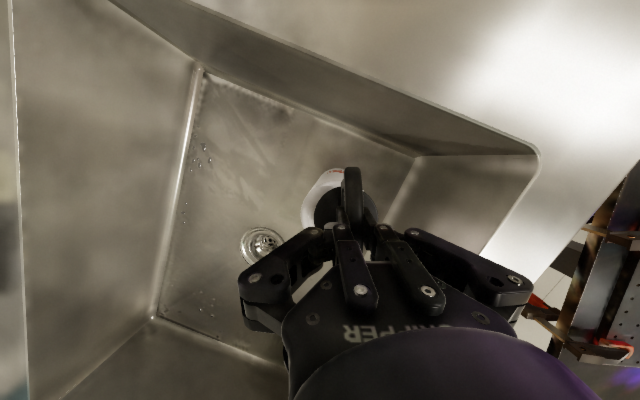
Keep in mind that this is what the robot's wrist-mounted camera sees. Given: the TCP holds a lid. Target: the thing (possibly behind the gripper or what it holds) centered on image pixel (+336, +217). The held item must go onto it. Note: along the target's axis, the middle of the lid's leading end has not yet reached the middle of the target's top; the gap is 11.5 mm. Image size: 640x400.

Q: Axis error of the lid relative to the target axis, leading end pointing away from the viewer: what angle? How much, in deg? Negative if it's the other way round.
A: +16.7
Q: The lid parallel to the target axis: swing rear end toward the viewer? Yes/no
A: no
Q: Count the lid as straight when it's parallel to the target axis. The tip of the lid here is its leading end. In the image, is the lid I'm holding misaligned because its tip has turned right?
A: No
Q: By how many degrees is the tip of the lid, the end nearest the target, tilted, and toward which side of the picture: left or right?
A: 6.8° to the left
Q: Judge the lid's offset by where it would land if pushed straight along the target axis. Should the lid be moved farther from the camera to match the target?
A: Yes
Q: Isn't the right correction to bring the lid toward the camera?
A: No
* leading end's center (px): (343, 217)
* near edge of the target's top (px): (335, 183)
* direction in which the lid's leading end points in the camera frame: [-0.02, 0.05, 1.00]
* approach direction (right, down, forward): [0.09, -0.24, 0.97]
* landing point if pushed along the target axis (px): (343, 214)
